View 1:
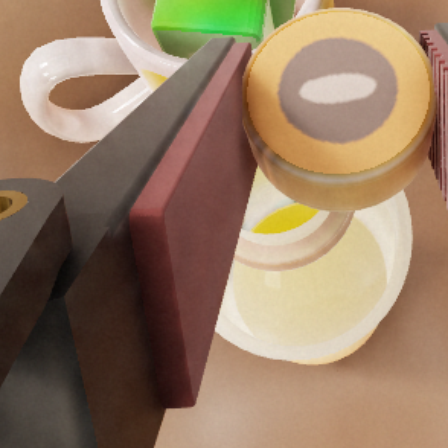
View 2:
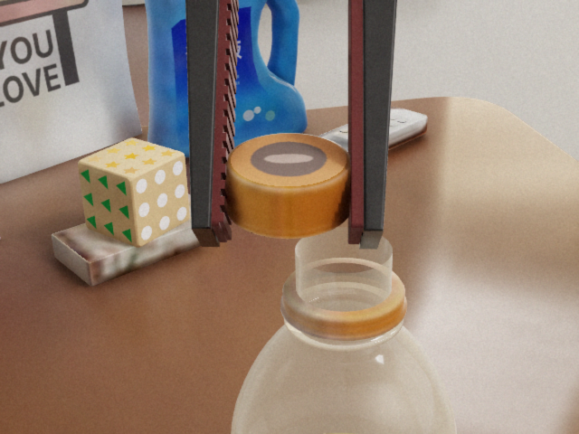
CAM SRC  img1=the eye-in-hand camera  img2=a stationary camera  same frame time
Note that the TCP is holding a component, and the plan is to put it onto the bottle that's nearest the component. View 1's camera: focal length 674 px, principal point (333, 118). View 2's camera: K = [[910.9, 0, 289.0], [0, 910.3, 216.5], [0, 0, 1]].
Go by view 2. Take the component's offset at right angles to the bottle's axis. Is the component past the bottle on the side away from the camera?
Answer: No
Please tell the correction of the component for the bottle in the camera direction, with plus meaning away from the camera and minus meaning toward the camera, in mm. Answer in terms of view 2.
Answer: +2.8 mm
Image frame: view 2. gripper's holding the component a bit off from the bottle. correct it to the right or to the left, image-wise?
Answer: to the right
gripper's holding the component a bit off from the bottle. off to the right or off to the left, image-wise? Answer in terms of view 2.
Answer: to the left
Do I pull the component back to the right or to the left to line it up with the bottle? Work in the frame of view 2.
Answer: right
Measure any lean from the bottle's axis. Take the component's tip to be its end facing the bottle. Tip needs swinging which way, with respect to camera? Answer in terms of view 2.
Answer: Toward the camera.
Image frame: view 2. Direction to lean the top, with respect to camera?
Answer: Away from the camera.
